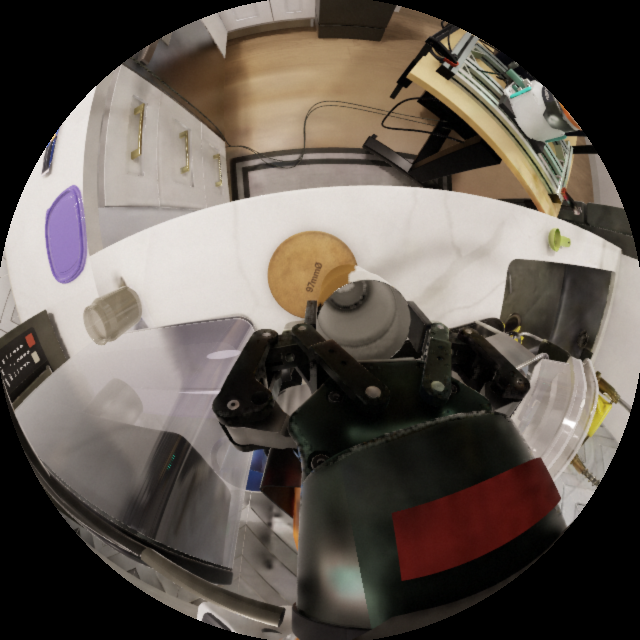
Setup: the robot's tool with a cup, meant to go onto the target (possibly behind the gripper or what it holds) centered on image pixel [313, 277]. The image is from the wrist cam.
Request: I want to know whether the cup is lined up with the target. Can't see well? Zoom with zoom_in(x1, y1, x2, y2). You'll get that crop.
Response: zoom_in(240, 170, 480, 410)
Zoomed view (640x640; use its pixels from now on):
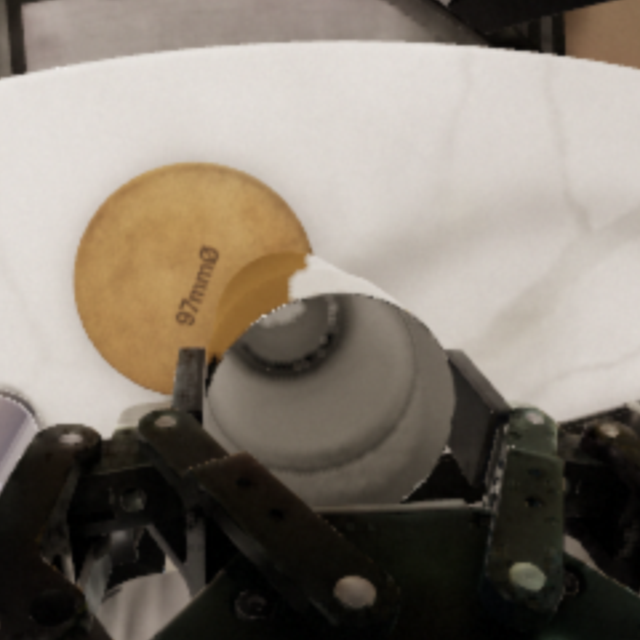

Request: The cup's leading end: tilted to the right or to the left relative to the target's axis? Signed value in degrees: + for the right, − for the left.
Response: 1

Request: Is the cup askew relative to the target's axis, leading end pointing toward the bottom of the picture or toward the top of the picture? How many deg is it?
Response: 1° up

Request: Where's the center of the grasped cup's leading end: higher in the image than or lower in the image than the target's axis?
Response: lower

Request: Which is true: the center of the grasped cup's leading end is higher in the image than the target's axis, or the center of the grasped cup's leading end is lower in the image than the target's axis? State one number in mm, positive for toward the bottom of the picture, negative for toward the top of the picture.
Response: 11.8

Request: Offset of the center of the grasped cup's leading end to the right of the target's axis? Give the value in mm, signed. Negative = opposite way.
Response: 36.2

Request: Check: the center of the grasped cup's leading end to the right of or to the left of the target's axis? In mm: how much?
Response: 36.2 mm right

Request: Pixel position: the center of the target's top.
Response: (194, 285)

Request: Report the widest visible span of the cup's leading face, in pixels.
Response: 116

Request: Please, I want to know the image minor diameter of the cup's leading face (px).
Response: 111

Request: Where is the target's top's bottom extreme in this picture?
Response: (195, 399)

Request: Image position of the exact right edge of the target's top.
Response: (316, 286)

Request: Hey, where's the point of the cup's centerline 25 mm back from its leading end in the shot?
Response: (293, 334)

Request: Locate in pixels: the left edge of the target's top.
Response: (72, 288)

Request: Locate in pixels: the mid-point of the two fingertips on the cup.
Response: (318, 373)

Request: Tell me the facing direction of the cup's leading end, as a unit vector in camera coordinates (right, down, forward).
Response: [-0.02, -0.40, 0.91]

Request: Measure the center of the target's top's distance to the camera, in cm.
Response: 24.1 cm

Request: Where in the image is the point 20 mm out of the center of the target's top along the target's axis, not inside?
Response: (194, 297)

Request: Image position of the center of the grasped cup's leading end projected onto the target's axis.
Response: (194, 287)

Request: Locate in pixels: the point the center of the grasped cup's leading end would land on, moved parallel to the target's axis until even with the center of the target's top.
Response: (282, 313)
